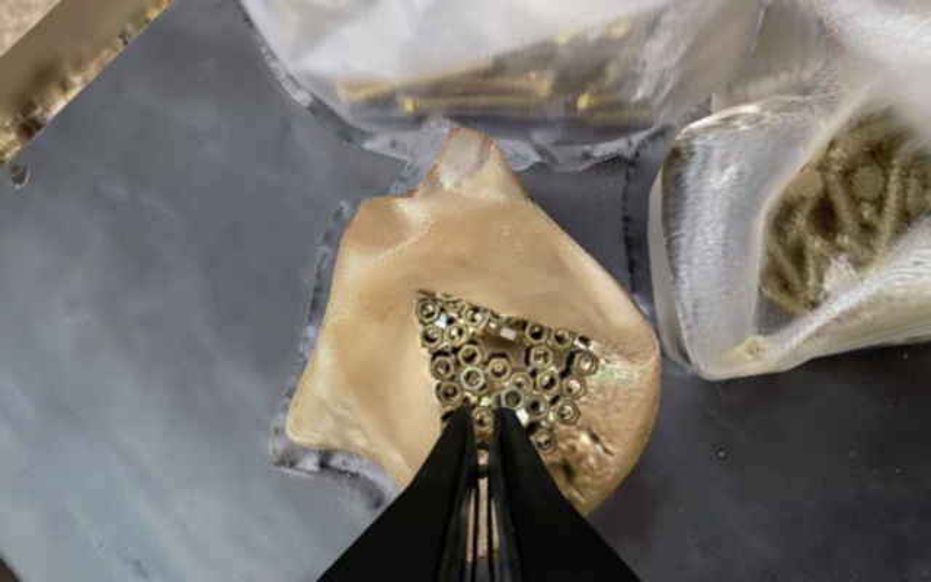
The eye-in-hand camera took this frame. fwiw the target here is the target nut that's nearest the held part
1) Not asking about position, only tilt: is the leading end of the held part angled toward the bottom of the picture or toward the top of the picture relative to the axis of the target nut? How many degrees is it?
Can't tell exactly from this view: somewhere between 11° up and 18° down. A closer look or another angle would help.
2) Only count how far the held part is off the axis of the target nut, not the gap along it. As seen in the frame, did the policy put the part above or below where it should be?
Below
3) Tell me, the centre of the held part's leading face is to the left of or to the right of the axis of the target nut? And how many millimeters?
0 mm
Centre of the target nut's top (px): [482, 419]
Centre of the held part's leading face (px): [481, 455]
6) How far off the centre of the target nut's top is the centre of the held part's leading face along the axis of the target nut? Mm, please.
Can't tell exactly from nearly end-on: roughly 32 to 47 mm. A side view would settle it.
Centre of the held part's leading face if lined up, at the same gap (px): [481, 445]
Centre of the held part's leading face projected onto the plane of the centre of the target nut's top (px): [482, 426]
